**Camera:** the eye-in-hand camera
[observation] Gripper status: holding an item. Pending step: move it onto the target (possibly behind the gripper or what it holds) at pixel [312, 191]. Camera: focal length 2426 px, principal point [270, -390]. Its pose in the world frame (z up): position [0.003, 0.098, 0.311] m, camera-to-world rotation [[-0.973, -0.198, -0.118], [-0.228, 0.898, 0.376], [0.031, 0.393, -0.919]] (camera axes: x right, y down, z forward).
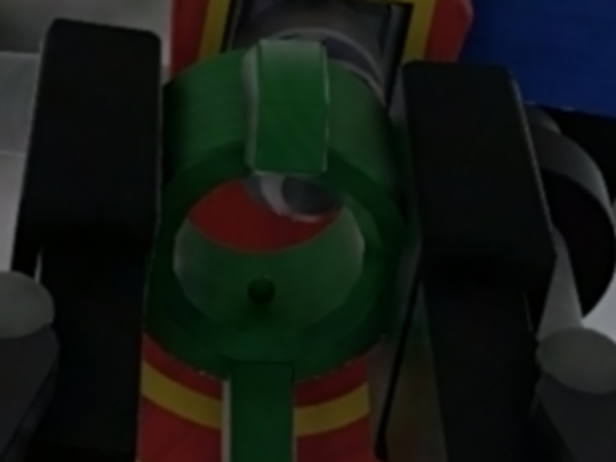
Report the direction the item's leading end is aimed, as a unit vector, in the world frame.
[0.00, 0.04, -1.00]
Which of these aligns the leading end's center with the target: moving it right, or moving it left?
right
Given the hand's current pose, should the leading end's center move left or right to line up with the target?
right
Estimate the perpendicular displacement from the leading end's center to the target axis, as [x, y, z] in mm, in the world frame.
[-4.5, 3.8, 0.0]
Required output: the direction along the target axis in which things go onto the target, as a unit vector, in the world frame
[0.00, 0.00, -1.00]
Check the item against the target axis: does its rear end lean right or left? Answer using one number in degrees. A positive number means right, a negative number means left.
0.8
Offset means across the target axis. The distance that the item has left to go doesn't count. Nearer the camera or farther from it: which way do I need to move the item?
Farther from it.
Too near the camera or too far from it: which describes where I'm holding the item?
Too near the camera.
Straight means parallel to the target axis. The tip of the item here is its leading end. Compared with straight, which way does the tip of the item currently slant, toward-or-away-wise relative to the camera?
Away from the camera
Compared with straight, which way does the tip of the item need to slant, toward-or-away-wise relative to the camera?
Toward the camera
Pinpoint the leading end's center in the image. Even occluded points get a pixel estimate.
[262, 163]
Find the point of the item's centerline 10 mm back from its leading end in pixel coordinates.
[268, 257]
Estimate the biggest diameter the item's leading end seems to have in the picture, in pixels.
277
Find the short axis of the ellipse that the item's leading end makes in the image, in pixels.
235
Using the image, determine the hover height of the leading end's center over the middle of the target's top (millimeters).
3.4
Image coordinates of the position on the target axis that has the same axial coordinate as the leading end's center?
[315, 222]
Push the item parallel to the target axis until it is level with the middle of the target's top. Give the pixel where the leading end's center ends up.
[260, 132]
